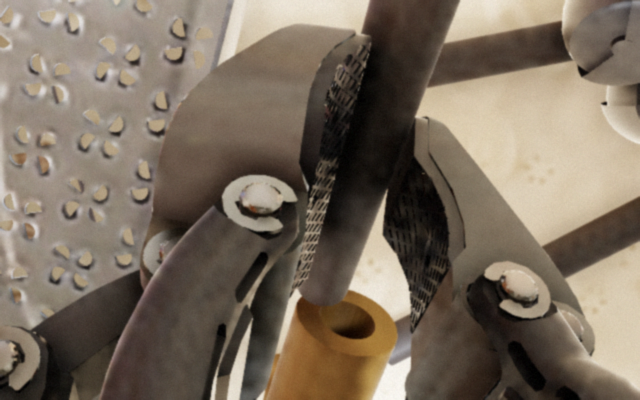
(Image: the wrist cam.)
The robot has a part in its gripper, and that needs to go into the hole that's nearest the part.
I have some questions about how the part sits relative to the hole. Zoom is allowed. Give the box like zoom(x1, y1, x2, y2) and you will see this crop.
zoom(140, 100, 440, 400)
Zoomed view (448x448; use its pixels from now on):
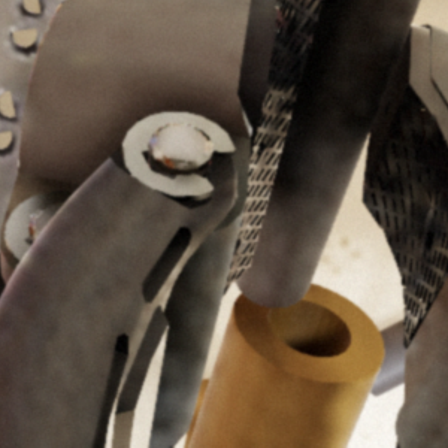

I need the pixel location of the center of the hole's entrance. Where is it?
[309, 327]

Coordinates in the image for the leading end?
[271, 275]

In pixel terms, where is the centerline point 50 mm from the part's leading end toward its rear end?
[337, 73]

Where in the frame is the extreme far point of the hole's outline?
[316, 303]

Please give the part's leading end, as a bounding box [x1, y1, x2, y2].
[232, 242, 310, 309]

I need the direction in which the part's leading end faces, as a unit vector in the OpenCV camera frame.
[-0.17, 0.65, 0.74]

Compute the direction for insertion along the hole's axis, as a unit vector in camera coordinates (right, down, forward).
[-0.27, 0.86, 0.44]

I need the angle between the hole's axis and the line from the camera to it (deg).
55°

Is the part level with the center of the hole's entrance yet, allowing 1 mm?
No

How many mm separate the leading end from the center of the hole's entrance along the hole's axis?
8.1 mm

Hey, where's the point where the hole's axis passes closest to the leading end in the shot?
[322, 291]

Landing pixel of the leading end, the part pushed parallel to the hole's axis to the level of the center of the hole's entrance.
[259, 311]

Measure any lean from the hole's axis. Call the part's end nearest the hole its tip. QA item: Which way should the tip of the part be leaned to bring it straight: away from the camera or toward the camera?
The tip should be leaned 22° toward the camera.

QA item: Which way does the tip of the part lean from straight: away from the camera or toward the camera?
The tip leans 22° away from the camera.
